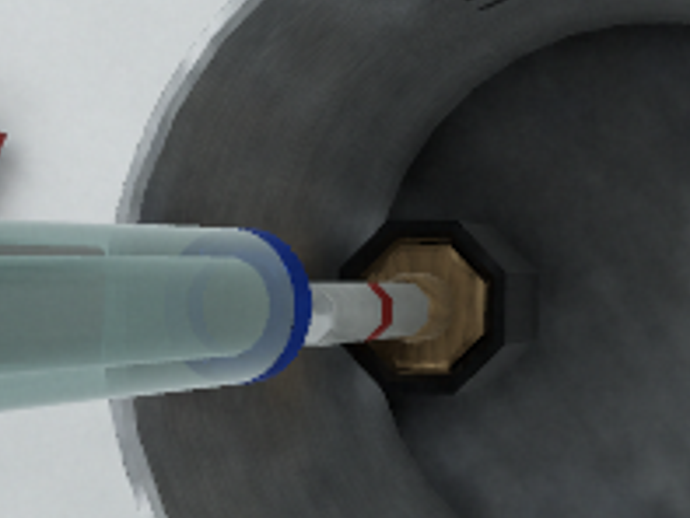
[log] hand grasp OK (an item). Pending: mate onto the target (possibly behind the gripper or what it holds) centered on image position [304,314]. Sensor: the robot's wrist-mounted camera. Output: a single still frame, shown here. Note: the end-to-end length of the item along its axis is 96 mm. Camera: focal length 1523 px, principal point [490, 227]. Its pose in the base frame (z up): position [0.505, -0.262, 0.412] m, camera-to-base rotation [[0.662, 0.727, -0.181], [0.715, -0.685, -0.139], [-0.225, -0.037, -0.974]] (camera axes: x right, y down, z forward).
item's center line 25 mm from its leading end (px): [162, 308]
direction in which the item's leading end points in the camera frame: [0.41, 0.02, 0.91]
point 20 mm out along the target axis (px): [265, 316]
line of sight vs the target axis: 20°
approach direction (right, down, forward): [0.23, 0.04, 0.97]
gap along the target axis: 14.2 mm
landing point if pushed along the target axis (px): [274, 304]

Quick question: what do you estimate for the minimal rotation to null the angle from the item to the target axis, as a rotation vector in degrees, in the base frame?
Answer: [-9, 7, 0]

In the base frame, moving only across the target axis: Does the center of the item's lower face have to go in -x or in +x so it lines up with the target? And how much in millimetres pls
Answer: 5.4 mm +x

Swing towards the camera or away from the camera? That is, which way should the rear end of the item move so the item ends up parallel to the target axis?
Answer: towards

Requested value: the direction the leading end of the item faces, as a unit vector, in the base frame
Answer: [0.13, 0.15, -0.98]

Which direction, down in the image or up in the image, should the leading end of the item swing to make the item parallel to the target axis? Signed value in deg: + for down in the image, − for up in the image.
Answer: 0

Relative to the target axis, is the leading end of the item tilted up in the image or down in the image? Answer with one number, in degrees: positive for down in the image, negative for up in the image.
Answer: 0

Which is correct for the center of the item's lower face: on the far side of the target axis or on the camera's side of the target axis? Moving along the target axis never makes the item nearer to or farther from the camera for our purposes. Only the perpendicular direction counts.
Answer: far side

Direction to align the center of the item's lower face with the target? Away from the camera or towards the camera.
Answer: towards
